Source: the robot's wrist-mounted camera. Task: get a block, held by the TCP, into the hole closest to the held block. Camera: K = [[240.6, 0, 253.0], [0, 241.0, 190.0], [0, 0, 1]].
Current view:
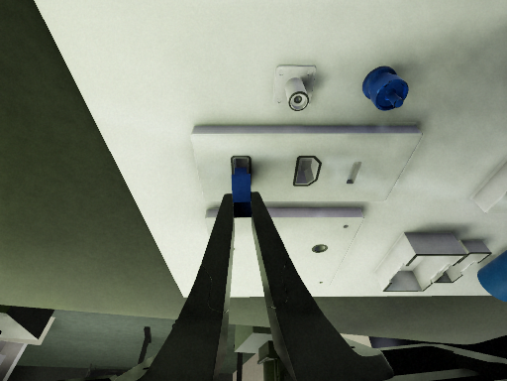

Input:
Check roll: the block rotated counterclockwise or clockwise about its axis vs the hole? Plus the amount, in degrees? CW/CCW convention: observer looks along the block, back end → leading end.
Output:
0°

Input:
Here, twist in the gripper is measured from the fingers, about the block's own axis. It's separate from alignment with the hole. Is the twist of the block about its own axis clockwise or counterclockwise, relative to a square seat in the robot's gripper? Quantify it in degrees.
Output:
1° clockwise

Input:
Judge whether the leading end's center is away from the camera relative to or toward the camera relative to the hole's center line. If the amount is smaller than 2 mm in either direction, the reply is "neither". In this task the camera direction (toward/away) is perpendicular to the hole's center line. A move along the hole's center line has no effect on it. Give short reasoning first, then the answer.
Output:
Leading end at [240, 181], hole at [241, 172]
Gap along the axis ≈ 3.7 mm
Pushed straight in, it lands at [240, 176]
Its miss has a component of 4.7 px away from the camera
Scale that way ≈ 1.33 px/mm
Offset = 4.7 / 1.33 = 3.5 mm
Answer: away

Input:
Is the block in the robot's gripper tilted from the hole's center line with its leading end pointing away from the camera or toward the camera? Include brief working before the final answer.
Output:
If it were straight, the block would be seen about 43° from end-on
It's seen about 32° from end-on
Its back end leans 43 - 32 = 11° toward the camera, so its leading end points away from the camera
Answer: away

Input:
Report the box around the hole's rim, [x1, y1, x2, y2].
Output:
[233, 158, 248, 184]

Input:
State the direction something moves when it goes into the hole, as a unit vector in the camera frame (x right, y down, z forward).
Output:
[-0.01, -0.70, 0.71]

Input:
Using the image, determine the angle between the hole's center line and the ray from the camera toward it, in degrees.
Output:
40

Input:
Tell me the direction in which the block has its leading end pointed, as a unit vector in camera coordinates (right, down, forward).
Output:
[-0.07, -0.56, 0.82]

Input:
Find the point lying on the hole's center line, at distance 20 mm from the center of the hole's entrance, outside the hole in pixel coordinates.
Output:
[240, 197]

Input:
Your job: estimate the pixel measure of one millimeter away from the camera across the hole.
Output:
1.4

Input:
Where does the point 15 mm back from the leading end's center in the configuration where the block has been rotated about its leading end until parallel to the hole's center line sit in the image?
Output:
[239, 200]
